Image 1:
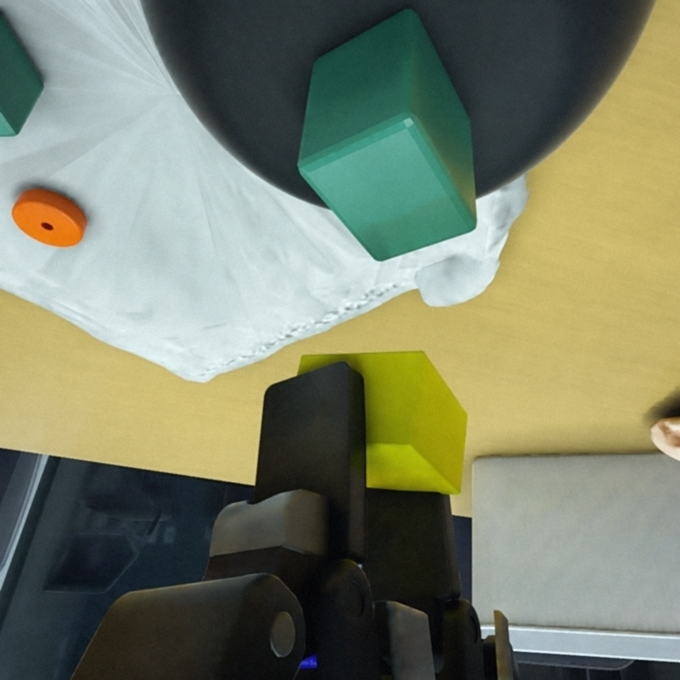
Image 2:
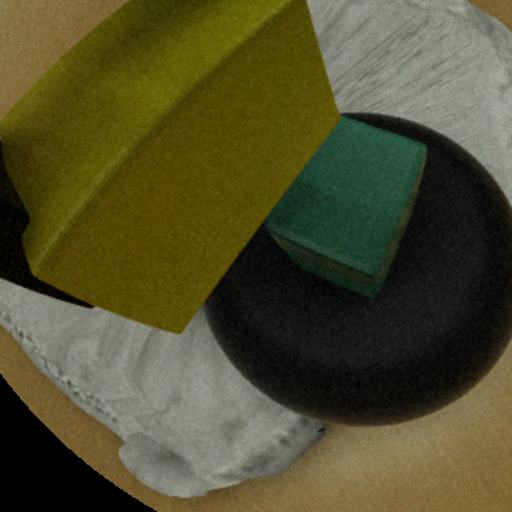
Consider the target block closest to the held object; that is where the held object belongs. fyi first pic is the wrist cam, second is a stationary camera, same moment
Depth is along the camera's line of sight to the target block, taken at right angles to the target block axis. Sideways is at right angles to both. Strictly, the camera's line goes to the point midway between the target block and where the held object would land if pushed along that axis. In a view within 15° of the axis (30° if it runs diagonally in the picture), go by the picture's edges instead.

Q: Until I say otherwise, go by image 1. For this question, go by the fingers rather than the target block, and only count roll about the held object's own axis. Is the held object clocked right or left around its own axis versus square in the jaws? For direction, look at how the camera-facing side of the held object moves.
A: Right

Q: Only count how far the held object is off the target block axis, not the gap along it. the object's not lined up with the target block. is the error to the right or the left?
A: to the right

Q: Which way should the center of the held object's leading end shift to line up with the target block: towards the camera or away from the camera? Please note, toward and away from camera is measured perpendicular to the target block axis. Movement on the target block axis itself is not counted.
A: Towards

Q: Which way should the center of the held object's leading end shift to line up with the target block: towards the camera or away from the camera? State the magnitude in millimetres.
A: 25.5 mm towards

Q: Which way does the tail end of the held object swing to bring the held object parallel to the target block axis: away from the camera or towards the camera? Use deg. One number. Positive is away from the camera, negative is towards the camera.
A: -4

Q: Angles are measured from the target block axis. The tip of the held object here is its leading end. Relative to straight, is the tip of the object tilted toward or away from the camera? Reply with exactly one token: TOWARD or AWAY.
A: TOWARD

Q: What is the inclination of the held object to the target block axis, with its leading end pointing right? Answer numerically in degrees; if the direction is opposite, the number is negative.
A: 7

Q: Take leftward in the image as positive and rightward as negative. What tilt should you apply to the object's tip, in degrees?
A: 7°

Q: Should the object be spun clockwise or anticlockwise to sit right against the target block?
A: anticlockwise

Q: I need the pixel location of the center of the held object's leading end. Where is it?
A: [388, 385]

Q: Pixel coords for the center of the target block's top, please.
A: [391, 203]

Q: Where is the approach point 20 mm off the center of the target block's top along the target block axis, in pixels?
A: [388, 272]

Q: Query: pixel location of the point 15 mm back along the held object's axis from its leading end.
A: [379, 446]

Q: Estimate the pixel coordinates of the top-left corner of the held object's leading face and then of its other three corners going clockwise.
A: [300, 353], [424, 349], [468, 414], [363, 412]

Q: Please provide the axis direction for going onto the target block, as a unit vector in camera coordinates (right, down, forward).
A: [0.07, -0.85, 0.51]

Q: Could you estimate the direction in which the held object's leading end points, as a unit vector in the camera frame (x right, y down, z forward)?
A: [0.19, -0.88, 0.43]

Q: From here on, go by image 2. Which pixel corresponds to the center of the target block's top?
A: [348, 183]

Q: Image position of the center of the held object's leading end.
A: [194, 171]

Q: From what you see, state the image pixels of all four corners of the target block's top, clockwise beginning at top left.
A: [331, 109], [429, 142], [374, 276], [259, 223]

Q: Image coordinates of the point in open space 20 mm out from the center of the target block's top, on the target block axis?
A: [342, 136]

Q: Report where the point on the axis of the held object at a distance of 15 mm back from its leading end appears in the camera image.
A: [134, 98]

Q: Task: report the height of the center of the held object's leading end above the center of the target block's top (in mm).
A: 33.9

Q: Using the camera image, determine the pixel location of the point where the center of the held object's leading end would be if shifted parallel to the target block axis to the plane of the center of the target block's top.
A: [260, 244]

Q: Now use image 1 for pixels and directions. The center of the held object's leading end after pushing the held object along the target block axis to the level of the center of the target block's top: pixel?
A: [392, 272]

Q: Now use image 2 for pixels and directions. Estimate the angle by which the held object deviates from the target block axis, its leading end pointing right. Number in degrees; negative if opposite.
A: 5

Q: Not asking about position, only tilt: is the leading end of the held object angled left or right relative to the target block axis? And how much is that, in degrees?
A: 5 degrees right
